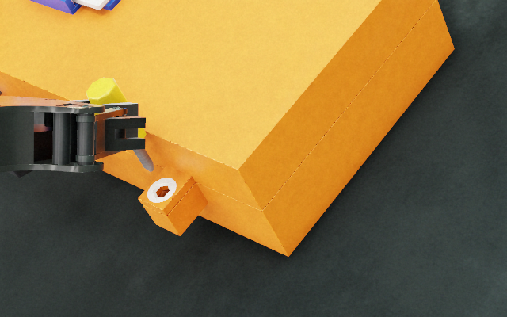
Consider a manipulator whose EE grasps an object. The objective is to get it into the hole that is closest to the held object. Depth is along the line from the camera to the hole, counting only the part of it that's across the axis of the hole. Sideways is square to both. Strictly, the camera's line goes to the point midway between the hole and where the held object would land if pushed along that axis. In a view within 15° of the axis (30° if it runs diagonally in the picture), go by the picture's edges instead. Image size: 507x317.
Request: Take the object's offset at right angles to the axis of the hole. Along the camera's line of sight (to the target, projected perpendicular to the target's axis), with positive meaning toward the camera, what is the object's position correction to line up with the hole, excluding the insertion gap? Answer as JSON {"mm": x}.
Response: {"mm": 7.8}
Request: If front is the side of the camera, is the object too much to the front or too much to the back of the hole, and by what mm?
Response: Too much to the back, 7.8 mm.
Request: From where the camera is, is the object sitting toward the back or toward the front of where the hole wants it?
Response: back
